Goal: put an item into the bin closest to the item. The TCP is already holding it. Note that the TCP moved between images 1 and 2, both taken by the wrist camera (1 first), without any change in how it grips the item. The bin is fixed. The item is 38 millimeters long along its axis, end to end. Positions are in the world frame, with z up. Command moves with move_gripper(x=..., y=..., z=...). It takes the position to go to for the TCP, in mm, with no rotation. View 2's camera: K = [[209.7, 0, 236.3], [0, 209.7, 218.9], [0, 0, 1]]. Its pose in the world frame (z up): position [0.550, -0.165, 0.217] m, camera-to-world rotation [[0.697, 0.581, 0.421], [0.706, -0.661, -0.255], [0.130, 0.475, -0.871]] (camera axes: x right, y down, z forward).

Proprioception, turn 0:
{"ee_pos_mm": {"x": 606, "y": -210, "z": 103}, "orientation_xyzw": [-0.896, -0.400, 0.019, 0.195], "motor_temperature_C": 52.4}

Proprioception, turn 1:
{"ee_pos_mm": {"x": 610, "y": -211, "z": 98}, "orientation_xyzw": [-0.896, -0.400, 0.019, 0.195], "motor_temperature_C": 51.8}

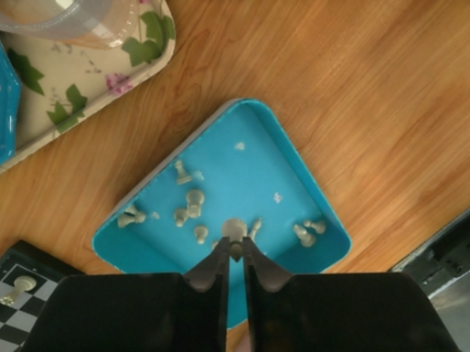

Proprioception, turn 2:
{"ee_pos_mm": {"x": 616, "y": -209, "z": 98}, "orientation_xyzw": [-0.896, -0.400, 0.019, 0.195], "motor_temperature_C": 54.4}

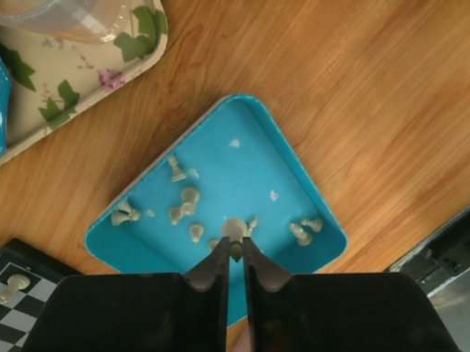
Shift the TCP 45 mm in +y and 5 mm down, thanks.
move_gripper(x=616, y=-164, z=93)

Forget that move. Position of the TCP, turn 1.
{"x": 610, "y": -211, "z": 98}

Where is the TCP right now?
{"x": 616, "y": -209, "z": 98}
